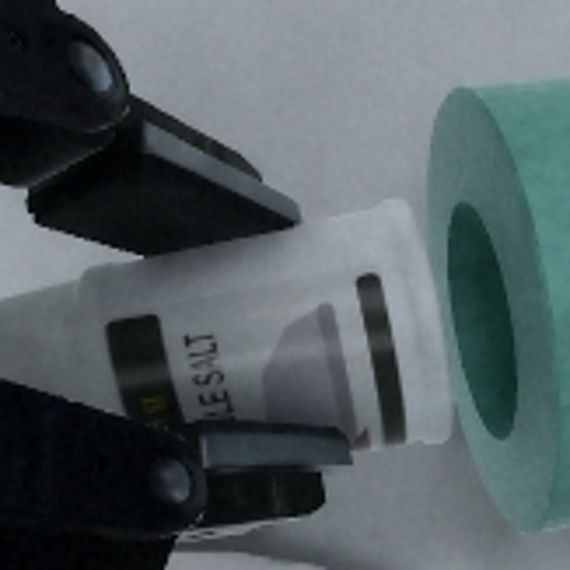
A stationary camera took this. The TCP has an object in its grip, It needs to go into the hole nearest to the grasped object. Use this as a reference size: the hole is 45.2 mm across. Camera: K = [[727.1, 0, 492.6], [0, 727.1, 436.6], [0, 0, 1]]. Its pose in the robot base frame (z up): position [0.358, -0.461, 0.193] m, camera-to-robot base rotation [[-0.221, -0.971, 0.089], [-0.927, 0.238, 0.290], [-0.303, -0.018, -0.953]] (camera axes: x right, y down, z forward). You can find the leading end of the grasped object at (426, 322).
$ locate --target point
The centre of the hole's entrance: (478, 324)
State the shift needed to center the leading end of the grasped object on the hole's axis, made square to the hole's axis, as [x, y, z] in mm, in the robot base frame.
[-1.4, 1.1, -1.9]
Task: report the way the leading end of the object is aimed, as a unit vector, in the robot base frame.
[-0.01, -0.89, -0.46]
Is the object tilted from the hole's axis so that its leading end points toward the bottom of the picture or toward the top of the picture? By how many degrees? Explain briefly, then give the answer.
Leading end at (426, 322)
50 mm back along its center line: (138, 372)
If it were straight, that would be at (135, 371)
The difference has a component of 1.8 px toward the bottom of the picture
At about 6.04 px/mm, that's 1.8 / 6.04 = 0.3 mm
Its rear end leans asin(0.3 / 50) = 0° that way
Answer: 0 degrees
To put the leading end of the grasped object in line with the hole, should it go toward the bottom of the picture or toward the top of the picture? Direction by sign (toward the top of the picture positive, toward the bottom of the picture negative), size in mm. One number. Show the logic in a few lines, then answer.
Leading end at (426, 322), hole at (478, 324)
Gap along the axis ≈ 9.9 mm
Pushed straight in, it lands at (478, 314)
Its miss has a component of 10.2 px toward the top of the picture
Scale that way ≈ 5.42 px/mm
Offset = 10.2 / 5.42 = 1.9 mm
Answer: -1.9
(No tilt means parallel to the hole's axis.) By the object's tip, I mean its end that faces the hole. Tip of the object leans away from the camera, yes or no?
No
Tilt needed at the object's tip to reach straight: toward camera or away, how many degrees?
Away, 2°
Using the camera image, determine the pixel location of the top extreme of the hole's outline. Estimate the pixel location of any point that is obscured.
(457, 201)
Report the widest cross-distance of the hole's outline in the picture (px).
242 px
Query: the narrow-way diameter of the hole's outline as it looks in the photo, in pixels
58 px
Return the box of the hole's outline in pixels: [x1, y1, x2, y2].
[447, 200, 517, 440]
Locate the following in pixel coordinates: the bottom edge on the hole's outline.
(497, 441)
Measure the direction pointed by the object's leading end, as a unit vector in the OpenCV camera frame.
[0.96, -0.20, 0.18]
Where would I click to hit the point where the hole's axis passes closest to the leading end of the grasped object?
(427, 333)
